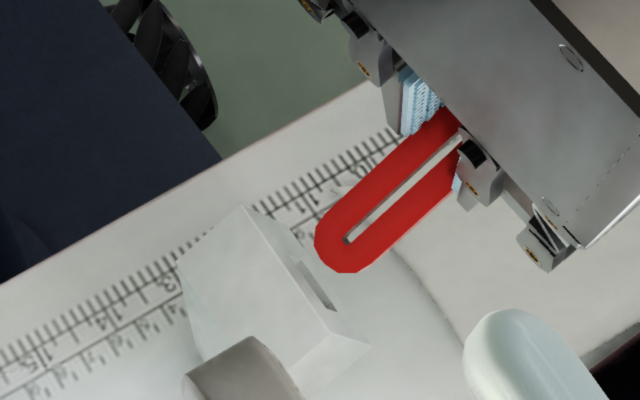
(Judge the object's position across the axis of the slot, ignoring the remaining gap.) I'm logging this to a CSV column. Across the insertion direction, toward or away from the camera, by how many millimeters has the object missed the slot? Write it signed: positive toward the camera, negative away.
3.3
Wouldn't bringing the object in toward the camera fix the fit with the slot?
No
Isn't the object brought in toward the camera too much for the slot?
Yes
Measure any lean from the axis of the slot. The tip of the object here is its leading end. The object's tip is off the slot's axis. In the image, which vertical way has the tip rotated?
Down
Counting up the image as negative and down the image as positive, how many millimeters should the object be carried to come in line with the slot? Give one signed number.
+2.6 mm
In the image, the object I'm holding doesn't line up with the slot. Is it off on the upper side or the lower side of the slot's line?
upper
